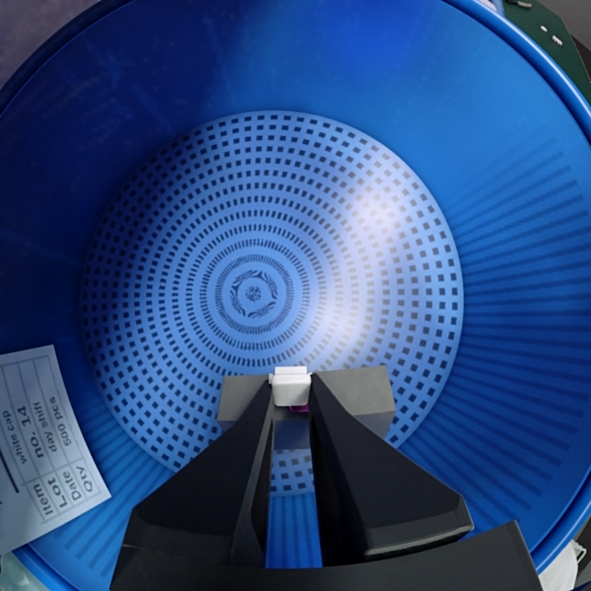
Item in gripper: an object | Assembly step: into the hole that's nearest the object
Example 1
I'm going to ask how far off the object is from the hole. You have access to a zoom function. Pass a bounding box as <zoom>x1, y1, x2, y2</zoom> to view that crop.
<zoom>230, 330, 370, 470</zoom>
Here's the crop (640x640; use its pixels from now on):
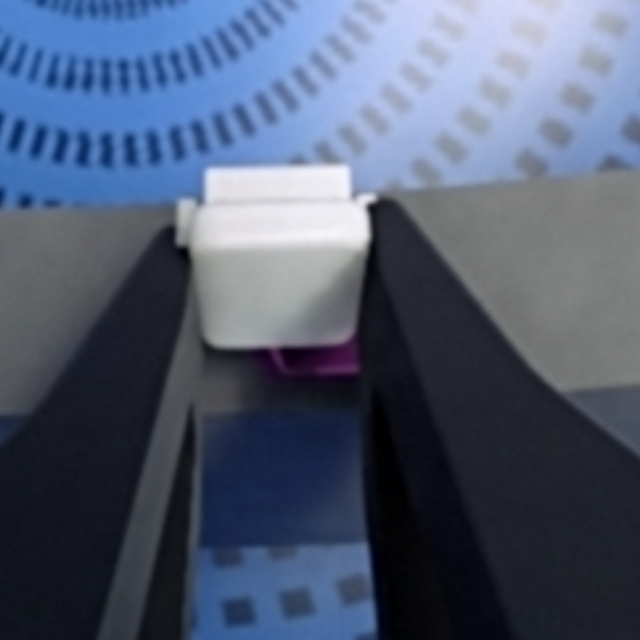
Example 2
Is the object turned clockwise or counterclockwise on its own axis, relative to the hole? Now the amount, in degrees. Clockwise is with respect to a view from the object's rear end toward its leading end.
2° counterclockwise
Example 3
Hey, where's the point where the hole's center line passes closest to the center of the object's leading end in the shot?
(353, 309)
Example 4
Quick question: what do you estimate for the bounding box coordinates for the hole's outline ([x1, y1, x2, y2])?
[266, 292, 448, 374]
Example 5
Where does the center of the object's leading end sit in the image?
(277, 315)
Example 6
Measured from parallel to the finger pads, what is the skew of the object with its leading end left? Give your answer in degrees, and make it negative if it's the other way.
0
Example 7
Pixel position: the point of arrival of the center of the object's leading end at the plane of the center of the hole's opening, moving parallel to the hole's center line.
(283, 340)
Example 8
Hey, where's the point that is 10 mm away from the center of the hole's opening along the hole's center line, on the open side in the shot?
(349, 281)
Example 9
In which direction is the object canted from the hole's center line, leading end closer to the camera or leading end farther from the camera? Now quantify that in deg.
9° farther
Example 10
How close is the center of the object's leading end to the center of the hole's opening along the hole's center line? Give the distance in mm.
4.9 mm
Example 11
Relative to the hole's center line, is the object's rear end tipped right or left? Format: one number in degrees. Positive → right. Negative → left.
+5
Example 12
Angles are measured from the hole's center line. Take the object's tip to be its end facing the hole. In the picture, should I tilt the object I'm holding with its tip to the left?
No
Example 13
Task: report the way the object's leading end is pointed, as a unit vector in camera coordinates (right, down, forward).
[-0.02, 0.66, 0.75]
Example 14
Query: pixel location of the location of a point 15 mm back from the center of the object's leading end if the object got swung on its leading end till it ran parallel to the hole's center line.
(256, 227)
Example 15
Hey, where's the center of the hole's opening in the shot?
(357, 334)
